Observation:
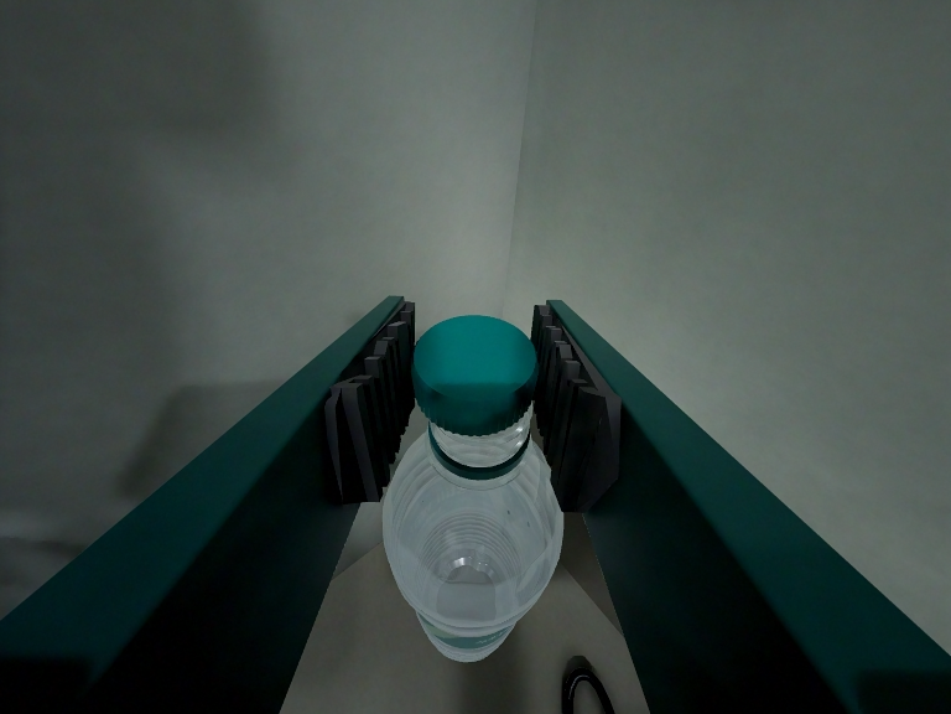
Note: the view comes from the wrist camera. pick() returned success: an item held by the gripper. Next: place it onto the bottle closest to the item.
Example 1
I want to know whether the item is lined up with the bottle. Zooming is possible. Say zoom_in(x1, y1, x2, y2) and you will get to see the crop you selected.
zoom_in(340, 260, 580, 500)
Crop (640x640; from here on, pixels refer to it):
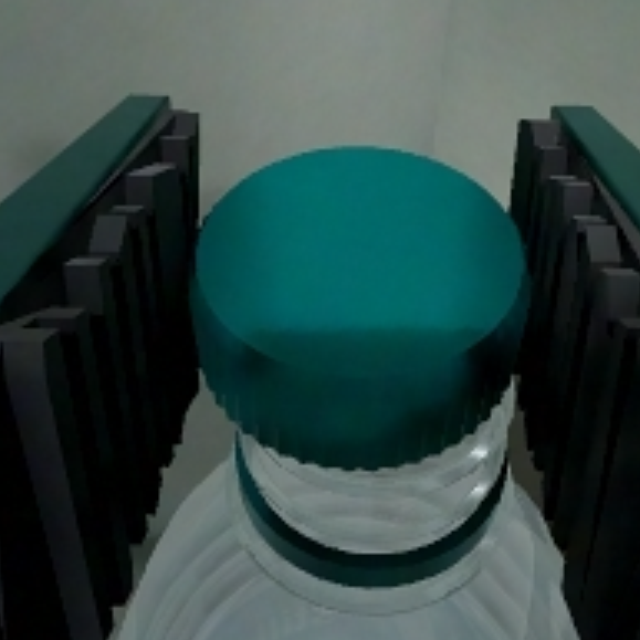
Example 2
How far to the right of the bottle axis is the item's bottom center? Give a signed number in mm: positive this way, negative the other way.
-2.1
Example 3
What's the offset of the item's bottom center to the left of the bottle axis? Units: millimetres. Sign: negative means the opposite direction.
2.1
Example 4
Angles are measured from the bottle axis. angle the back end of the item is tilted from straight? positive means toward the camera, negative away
+4°
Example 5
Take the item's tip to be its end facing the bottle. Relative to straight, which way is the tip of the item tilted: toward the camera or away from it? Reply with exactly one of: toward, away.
away
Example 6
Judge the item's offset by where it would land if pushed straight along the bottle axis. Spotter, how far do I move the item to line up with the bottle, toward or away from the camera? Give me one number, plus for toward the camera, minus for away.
+2.8 mm
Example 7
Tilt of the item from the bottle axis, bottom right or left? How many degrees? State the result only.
right, 1°
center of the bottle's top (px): x=376, y=370
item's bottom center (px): x=358, y=329
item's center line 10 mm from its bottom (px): x=359, y=260
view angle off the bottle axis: 41°
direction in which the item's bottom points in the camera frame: [-0.02, 0.70, 0.71]
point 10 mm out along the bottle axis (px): x=381, y=299
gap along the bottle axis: 2.9 mm
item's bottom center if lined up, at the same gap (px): x=378, y=351
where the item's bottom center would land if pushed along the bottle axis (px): x=357, y=349
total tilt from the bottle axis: 4°
